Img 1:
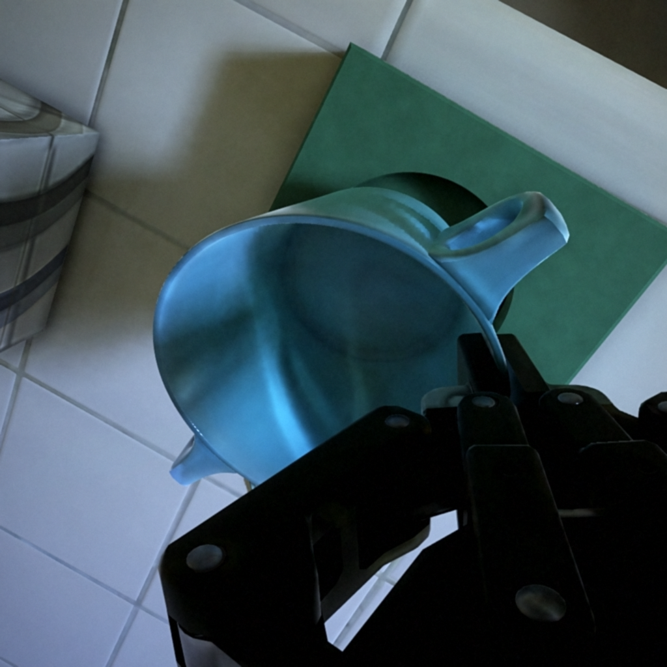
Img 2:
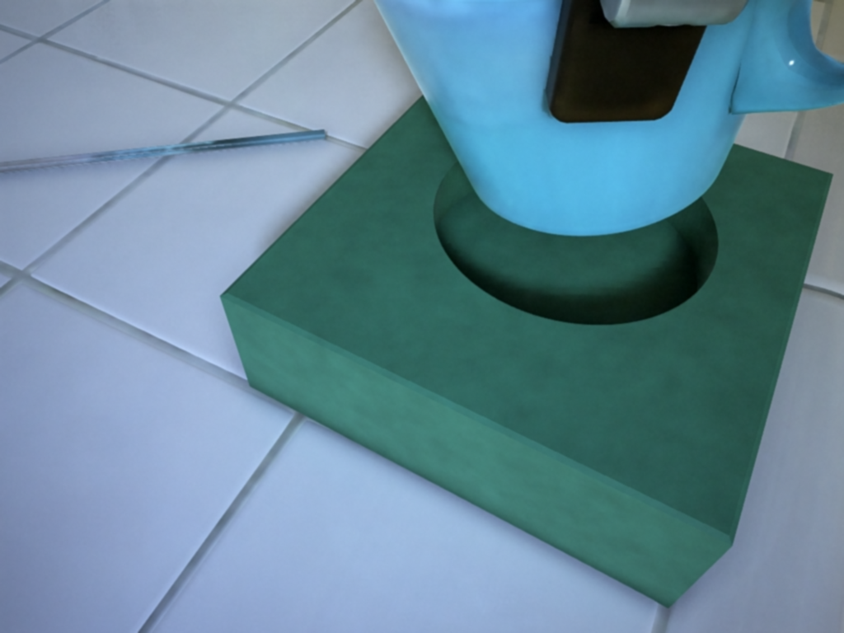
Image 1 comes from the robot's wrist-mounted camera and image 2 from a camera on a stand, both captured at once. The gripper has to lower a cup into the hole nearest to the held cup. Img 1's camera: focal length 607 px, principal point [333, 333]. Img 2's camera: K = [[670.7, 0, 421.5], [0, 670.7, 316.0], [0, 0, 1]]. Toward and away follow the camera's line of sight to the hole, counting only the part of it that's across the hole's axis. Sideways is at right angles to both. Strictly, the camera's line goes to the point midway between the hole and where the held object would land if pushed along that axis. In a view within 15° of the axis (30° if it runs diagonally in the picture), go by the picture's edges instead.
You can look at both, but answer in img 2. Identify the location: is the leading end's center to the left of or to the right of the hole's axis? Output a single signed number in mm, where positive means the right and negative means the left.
+0.8
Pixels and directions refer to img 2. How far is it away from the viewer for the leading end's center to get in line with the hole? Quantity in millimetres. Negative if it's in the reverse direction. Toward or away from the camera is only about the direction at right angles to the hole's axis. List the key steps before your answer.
Img 2: leading end at [591, 158], hole at [573, 214]
Img 1: leading end at [372, 275], hole at [404, 280]
Let g be the gap along the axis, d the offset away from img 2's camera, and s the offset to the right in img 2
s ≈ 0.8 mm
In img 2 it looks 15.8 mm out along the axis: 0.76 g + 0.65 d = 15.8
In img 1 it looks -10.9 mm across the axis (right is positive): -1.0 d - 0.07 s = -10.9
Solving: g = 11.5 mm, d = 10.8 mm
So: -10.8
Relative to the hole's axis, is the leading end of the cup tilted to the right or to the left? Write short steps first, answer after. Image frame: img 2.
Leading end at [591, 158]
10 mm back along its center line: [590, 126]
If it were straight, that would be at [599, 126]
The difference has a component of 9.2 px to the left
At about 3.9 px/mm, that's 9.2 / 3.9 = 2.4 mm
Its rear end leans asin(2.4 / 10) = 14° that way, so its leading end points to the right
So: Right
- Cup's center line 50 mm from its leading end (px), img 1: [334, 356]
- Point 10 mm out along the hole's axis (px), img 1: [401, 287]
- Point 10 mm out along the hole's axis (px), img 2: [580, 186]
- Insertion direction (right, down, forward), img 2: [-0.02, 0.63, 0.78]
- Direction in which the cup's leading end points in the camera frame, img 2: [0.21, 0.67, 0.72]
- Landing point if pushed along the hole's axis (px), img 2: [582, 190]
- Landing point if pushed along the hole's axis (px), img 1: [377, 268]
